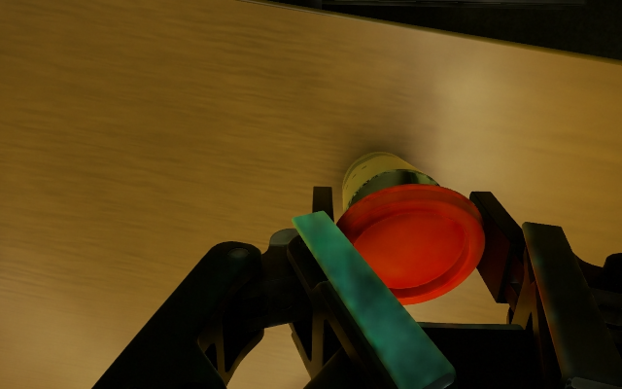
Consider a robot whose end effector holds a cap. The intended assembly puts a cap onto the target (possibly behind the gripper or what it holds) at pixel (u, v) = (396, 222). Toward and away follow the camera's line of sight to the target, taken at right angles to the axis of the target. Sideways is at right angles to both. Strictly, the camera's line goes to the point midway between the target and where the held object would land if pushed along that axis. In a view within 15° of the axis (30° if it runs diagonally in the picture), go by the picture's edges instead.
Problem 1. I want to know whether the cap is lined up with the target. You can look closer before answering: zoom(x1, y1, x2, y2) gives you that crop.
zoom(270, 80, 550, 360)
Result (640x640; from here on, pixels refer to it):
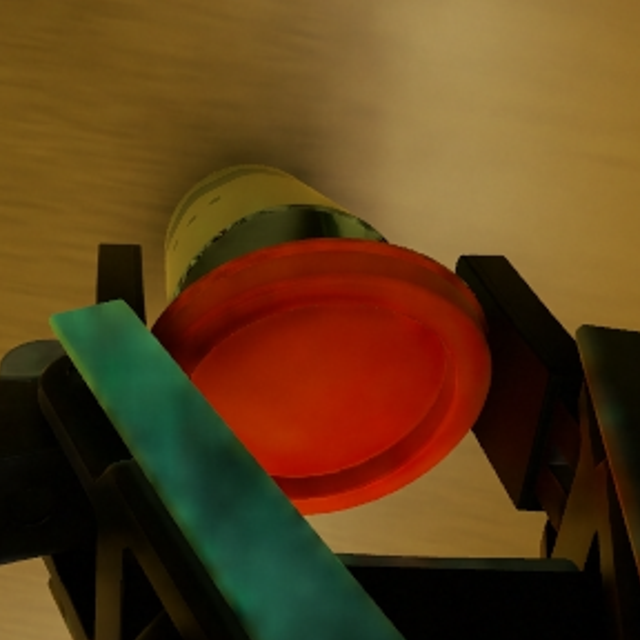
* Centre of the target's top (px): (289, 325)
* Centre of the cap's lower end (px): (308, 372)
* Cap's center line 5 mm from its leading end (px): (313, 395)
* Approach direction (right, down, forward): [0.04, -0.28, 0.96]
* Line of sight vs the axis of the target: 21°
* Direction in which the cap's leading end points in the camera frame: [-0.01, -0.61, 0.79]
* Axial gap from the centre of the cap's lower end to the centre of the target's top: 34.4 mm
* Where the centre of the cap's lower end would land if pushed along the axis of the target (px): (279, 299)
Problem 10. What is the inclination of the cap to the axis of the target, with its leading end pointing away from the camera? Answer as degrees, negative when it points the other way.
-21
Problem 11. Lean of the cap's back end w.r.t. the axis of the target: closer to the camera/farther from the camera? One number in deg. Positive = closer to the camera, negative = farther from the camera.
-21
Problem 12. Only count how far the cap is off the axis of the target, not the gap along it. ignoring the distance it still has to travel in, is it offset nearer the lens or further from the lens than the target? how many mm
nearer the lens, 5.4 mm
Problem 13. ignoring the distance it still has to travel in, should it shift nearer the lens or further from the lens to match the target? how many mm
further from the lens, 5.4 mm
